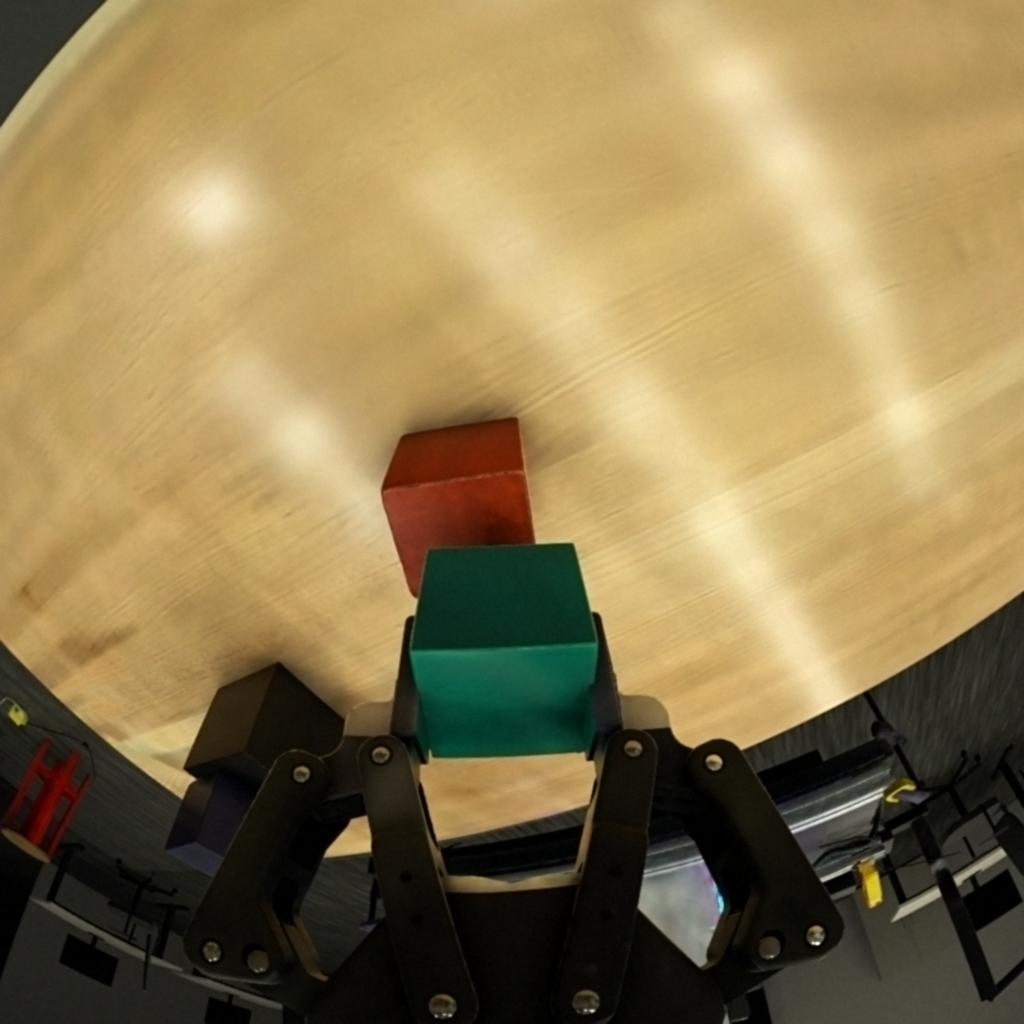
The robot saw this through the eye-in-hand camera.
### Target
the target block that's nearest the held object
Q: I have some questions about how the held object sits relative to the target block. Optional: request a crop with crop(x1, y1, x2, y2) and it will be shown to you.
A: crop(350, 350, 730, 730)
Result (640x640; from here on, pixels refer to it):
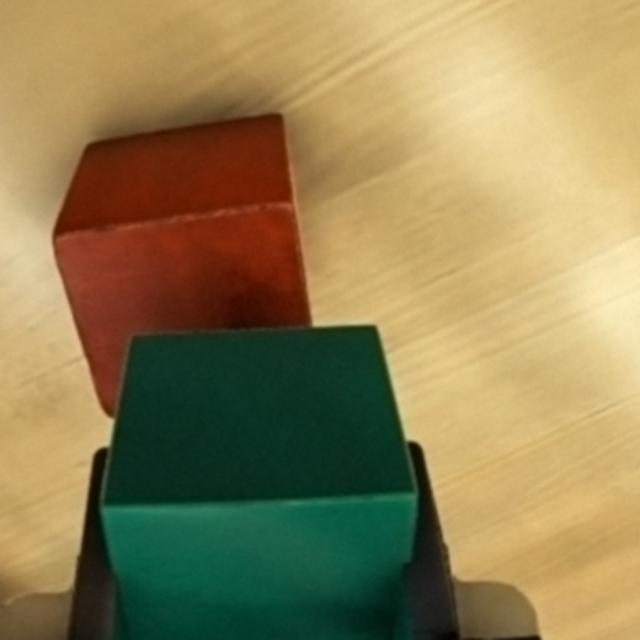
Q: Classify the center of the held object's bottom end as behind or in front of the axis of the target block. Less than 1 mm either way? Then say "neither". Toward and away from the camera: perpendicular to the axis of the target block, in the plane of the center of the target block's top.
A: behind
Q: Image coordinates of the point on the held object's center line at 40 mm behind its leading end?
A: (264, 586)
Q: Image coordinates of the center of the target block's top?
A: (191, 323)
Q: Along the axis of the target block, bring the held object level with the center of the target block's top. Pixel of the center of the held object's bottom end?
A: (258, 345)
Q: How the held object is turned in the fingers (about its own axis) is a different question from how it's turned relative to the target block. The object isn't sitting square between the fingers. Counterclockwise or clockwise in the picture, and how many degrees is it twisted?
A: Counterclockwise, 2°
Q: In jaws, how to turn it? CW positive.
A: +2°
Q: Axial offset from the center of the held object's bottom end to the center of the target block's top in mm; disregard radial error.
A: 26.9 mm
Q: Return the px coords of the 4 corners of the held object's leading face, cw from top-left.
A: (127, 331), (381, 320), (373, 506), (155, 515)
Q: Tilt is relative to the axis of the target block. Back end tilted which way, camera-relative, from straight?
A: Toward the camera.
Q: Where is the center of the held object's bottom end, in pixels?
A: (259, 427)
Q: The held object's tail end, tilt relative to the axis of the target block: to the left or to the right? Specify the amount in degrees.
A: 0°
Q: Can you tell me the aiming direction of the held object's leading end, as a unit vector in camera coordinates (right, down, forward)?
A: [-0.03, -0.49, 0.87]
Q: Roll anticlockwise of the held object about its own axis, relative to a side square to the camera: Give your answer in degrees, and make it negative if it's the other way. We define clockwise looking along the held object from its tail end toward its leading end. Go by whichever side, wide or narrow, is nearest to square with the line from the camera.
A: 1
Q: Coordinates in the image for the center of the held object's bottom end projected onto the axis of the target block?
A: (184, 403)
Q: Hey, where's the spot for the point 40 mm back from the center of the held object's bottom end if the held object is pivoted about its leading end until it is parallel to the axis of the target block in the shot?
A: (263, 591)
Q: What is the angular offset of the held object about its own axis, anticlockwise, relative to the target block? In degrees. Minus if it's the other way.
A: -6
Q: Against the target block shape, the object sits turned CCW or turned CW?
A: CW
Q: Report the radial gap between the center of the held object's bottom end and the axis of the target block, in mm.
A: 15.2 mm
